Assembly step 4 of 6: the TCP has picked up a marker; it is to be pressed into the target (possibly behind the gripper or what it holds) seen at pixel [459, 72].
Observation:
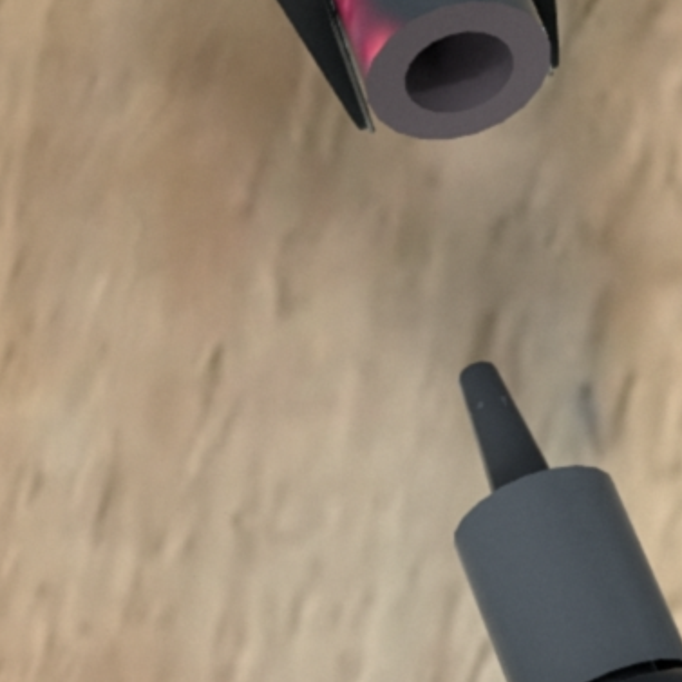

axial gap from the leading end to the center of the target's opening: 29.7 mm
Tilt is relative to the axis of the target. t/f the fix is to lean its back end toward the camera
true
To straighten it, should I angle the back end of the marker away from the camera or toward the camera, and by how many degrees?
Toward the camera, 4 degrees
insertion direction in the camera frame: [-0.35, -0.77, 0.54]
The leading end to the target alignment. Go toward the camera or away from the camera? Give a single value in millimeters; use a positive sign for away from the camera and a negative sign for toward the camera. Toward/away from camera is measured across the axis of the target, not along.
2.6
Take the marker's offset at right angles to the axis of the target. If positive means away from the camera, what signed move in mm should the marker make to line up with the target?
+2.6 mm
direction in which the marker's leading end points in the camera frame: [-0.39, -0.79, 0.47]
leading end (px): [475, 370]
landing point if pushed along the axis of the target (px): [373, 79]
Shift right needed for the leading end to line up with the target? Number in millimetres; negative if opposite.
6.6
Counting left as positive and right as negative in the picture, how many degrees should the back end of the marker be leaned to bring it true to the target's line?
2°
